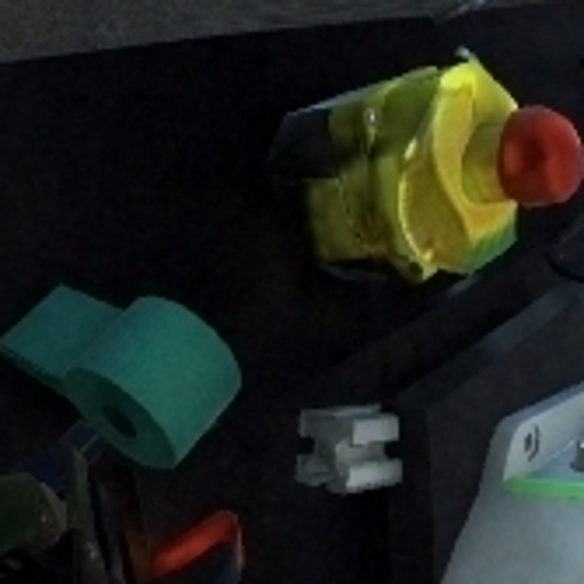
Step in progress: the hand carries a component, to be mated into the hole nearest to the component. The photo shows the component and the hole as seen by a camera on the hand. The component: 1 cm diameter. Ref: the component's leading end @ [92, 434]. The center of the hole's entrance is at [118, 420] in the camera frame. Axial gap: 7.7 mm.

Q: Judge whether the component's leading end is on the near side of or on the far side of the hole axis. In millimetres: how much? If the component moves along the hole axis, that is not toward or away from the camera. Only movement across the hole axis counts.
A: Unclear from this view: somewhere between 3 mm to the near side and 8 mm to the far side. I'd look again from closer, or from another side.

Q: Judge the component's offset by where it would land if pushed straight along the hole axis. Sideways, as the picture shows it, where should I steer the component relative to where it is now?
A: Further right

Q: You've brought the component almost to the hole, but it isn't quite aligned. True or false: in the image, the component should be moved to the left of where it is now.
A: False

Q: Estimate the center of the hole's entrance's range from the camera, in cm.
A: 21.2 cm

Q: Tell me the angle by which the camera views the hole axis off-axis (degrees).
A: 70°

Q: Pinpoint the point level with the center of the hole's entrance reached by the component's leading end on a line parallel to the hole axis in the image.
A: [111, 413]
